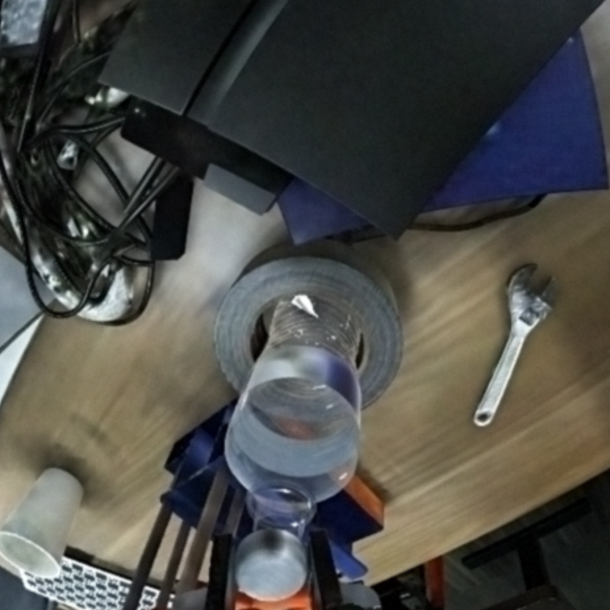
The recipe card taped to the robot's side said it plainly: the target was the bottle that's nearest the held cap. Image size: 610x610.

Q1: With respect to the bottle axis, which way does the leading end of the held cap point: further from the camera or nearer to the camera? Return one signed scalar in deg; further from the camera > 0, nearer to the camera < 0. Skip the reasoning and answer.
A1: 16
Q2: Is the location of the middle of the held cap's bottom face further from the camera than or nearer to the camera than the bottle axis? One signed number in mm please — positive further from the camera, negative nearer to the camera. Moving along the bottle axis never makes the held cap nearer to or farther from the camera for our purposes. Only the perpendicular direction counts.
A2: -3
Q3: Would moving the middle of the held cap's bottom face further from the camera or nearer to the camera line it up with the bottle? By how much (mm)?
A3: 3 mm further
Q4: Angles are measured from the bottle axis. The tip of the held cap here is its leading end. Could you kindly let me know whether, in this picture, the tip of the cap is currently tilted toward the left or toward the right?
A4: The tip is tilted toward the left.
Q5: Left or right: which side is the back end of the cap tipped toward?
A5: Right
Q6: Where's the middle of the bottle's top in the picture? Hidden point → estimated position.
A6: x=278, y=529
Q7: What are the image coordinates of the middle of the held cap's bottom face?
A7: x=270, y=556
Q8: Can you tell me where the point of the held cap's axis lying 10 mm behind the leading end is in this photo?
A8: x=271, y=574
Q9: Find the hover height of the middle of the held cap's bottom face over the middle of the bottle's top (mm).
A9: 16
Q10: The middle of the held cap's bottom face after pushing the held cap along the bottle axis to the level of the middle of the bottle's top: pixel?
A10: x=276, y=524
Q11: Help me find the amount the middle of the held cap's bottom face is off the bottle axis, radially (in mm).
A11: 3
